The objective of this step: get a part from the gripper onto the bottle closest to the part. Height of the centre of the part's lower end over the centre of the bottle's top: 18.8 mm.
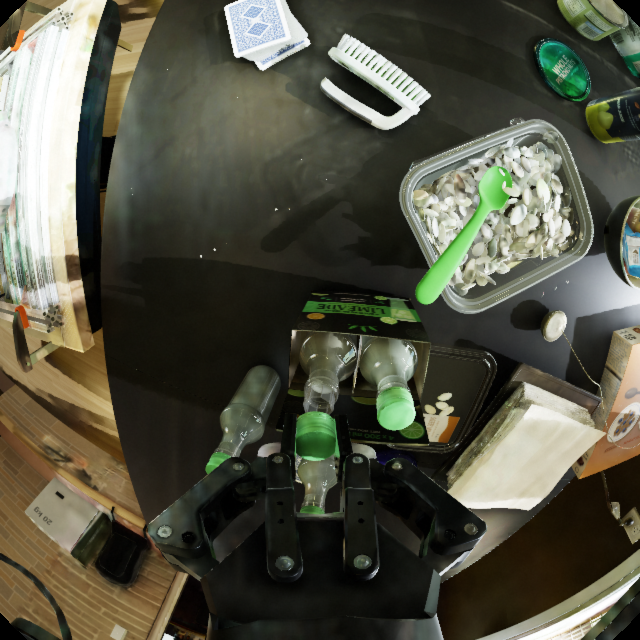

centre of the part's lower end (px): (314, 426)
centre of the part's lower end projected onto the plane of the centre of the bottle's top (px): (318, 407)
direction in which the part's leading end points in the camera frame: [-0.04, -0.39, 0.92]
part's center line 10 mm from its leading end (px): (315, 438)
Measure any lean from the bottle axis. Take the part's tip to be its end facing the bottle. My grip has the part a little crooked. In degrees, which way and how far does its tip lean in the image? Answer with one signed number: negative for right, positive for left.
9°
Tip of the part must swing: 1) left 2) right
2
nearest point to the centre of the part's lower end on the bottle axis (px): (314, 426)
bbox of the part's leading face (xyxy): [294, 411, 335, 440]
